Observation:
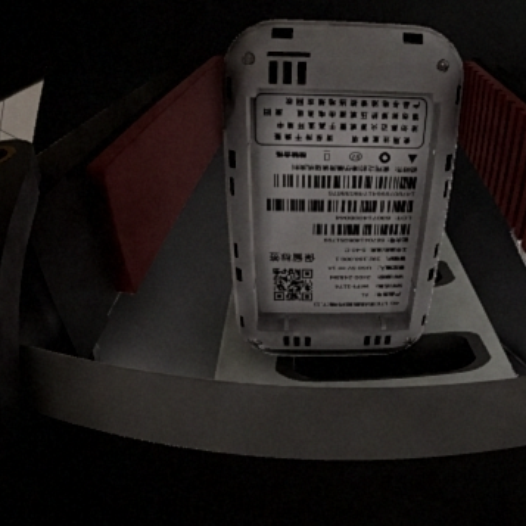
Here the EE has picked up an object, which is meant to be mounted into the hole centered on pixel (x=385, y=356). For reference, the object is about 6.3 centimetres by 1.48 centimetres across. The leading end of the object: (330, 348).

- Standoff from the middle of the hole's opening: 4.2 mm
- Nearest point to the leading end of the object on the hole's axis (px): (386, 349)
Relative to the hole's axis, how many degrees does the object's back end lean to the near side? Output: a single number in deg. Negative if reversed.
-1.7
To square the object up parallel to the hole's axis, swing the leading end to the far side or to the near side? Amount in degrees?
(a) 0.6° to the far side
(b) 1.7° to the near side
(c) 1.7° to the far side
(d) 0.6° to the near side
c
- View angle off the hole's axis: 42.9°
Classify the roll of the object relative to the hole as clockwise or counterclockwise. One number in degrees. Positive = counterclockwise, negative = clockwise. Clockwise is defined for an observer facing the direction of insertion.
-0.2
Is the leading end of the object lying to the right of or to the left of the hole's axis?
Left
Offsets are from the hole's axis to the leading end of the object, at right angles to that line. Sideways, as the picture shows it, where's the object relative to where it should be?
Too far left
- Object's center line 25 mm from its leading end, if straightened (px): (332, 295)
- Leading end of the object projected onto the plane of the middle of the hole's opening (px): (330, 355)
